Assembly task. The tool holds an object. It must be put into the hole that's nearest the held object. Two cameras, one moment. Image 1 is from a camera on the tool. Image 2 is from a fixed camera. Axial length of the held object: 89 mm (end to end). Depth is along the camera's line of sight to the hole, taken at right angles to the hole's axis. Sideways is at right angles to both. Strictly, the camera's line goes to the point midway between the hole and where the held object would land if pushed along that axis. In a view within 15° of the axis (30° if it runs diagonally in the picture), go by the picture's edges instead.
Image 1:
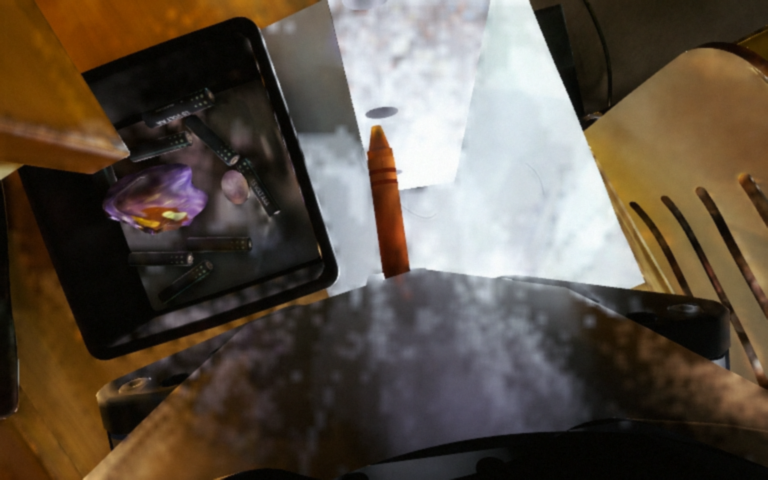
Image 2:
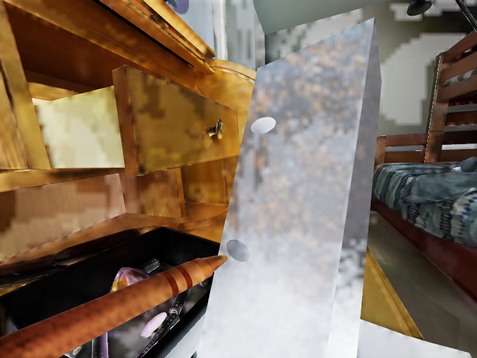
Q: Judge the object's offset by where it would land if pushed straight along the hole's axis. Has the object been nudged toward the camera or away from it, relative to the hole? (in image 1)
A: Away from it

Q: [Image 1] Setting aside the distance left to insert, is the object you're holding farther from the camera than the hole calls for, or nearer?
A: Farther

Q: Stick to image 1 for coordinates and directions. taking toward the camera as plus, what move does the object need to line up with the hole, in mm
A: +4 mm

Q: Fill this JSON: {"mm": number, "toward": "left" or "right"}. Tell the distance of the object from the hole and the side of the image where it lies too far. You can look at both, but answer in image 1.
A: {"mm": 3, "toward": "left"}

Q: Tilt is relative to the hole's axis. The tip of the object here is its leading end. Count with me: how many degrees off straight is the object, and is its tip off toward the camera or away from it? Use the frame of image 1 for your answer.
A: 14 degrees, toward the camera.
